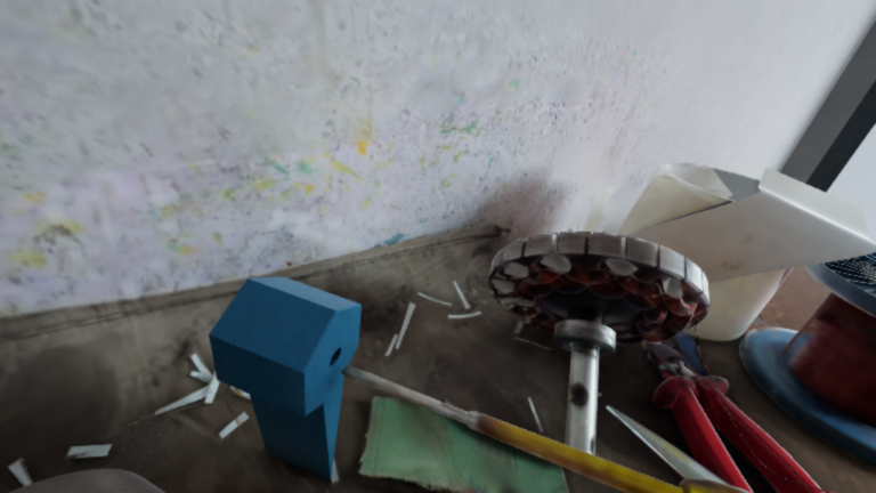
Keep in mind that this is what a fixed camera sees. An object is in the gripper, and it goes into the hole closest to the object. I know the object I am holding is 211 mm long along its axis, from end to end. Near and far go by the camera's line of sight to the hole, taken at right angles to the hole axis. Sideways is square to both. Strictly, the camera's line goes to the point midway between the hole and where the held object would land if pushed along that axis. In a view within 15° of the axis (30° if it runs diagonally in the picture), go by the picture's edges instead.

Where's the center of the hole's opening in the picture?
x=335, y=356
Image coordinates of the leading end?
x=343, y=369
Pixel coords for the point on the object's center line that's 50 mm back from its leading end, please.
x=475, y=421
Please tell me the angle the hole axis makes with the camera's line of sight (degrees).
70 degrees
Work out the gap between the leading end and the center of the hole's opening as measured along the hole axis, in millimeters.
2.8 mm
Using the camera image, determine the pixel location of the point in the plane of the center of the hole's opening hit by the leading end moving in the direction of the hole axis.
x=336, y=366
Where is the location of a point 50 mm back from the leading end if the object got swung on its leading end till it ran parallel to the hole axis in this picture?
x=475, y=421
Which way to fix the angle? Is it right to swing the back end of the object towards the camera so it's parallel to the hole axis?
no
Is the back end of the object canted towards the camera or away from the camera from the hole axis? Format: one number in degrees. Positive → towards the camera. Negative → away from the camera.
6
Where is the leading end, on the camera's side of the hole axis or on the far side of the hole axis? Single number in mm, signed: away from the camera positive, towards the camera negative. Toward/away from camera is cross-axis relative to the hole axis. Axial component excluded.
5.4
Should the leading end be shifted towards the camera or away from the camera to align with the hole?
towards
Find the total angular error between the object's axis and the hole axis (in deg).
6 degrees
